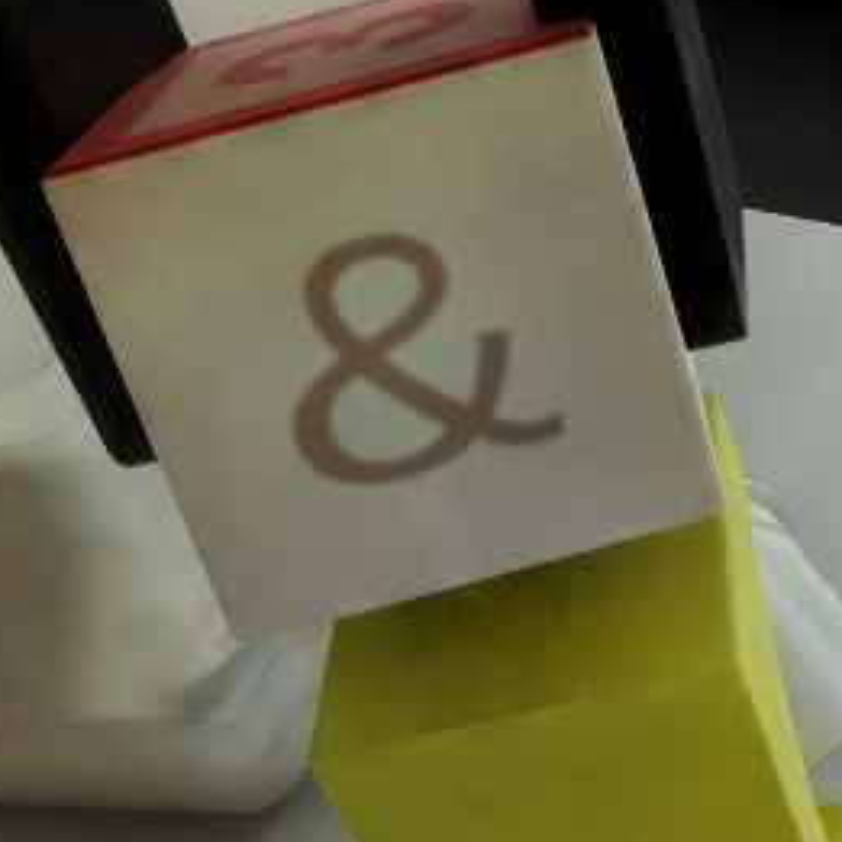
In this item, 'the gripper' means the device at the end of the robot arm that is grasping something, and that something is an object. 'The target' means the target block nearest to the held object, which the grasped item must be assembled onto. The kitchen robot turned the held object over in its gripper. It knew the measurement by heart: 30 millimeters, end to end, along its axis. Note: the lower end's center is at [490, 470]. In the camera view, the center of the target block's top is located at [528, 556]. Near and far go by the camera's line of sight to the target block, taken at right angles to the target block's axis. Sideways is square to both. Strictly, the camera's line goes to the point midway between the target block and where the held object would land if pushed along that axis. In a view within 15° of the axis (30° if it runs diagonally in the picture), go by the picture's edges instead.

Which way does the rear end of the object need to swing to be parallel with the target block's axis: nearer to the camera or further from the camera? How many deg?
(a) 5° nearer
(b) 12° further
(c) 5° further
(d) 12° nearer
d
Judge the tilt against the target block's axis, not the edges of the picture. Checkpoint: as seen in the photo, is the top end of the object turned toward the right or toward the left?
right
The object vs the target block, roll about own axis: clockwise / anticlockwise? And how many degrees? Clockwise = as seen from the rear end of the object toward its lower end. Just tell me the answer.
Anticlockwise, 6°
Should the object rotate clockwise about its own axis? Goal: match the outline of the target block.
Yes
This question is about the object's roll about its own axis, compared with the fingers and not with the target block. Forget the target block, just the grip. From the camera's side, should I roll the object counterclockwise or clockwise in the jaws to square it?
clockwise
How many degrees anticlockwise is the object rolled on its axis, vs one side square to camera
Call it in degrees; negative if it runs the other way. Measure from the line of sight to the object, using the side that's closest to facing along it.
-10
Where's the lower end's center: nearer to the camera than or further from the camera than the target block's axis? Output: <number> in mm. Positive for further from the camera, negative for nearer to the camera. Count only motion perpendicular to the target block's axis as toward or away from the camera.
0.4
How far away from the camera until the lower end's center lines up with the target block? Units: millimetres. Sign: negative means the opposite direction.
-0.4
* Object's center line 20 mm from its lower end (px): [397, 196]
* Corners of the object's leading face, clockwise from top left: [302, 433], [687, 329], [730, 516], [234, 652]
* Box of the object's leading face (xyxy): [234, 329, 730, 652]
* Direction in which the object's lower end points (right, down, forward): [0.23, 0.90, 0.37]
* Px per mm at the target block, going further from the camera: 9.2
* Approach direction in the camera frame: [0.24, 0.80, 0.56]
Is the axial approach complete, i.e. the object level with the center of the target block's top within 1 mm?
No
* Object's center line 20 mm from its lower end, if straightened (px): [383, 226]
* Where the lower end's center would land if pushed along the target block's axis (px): [526, 554]
